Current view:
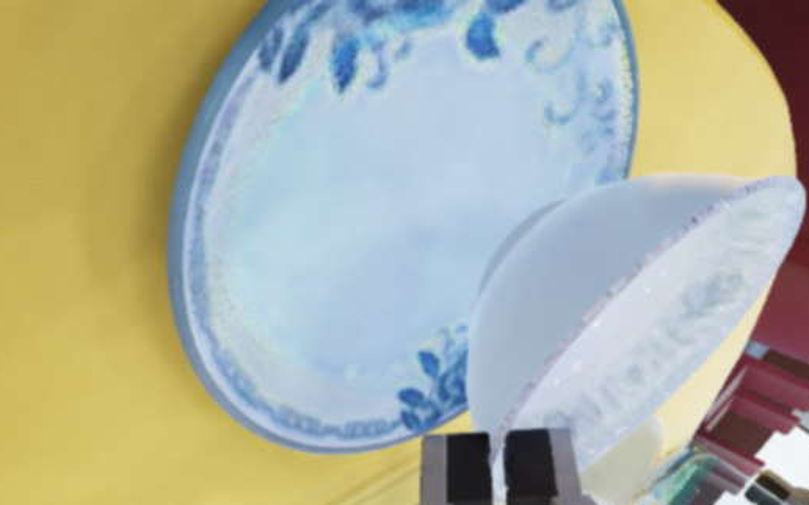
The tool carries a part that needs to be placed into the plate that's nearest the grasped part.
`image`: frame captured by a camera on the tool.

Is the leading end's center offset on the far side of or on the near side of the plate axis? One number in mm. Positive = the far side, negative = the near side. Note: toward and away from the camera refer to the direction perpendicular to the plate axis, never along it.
10

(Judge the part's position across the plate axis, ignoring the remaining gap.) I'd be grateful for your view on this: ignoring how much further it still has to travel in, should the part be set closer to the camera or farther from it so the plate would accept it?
closer

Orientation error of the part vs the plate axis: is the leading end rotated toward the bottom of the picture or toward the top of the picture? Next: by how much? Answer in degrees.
7.2 degrees up

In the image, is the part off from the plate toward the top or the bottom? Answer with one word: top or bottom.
top

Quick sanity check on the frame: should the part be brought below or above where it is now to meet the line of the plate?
Below
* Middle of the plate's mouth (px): [471, 255]
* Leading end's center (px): [539, 268]
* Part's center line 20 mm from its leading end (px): [581, 308]
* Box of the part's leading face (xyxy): [476, 198, 597, 328]
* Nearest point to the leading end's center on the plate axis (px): [508, 282]
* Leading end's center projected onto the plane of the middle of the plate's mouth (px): [503, 243]
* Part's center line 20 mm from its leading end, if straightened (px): [586, 301]
